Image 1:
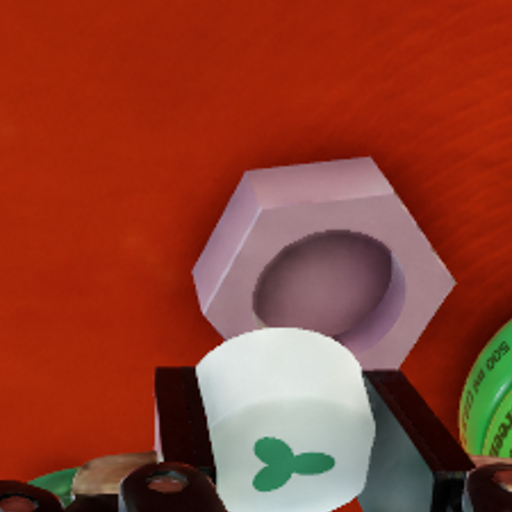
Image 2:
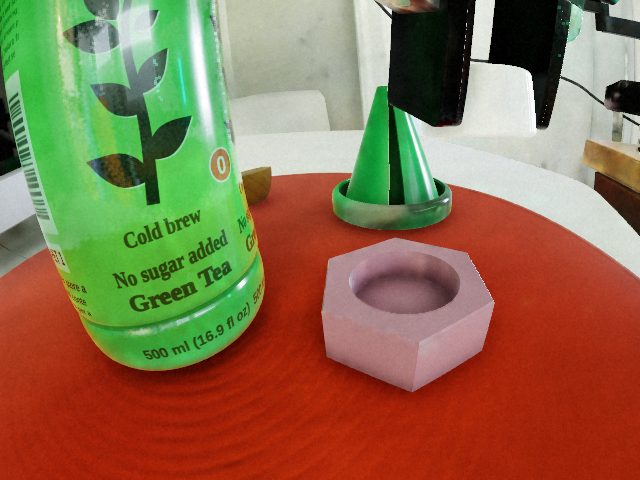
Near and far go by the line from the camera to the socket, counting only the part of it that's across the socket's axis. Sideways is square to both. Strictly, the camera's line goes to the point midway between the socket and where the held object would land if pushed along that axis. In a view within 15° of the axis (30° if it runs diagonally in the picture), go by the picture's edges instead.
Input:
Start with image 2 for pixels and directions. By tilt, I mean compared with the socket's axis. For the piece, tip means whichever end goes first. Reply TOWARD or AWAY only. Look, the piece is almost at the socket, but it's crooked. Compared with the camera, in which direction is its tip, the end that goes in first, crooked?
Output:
TOWARD
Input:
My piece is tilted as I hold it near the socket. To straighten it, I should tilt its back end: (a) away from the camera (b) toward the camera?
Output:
b
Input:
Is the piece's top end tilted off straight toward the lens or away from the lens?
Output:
Away from the lens, 8 degrees.
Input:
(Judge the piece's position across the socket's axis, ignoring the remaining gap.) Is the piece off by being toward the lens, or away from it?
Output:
Away from the lens, 8 mm.
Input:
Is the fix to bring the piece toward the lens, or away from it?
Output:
Toward the lens, 8 mm.
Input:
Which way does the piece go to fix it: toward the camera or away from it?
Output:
Toward the camera, 8 mm.
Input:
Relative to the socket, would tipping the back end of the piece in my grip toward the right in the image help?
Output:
Yes
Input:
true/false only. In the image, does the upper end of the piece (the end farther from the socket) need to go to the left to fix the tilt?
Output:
false
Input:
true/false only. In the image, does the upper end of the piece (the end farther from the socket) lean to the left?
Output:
true
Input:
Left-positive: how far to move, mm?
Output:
18 mm
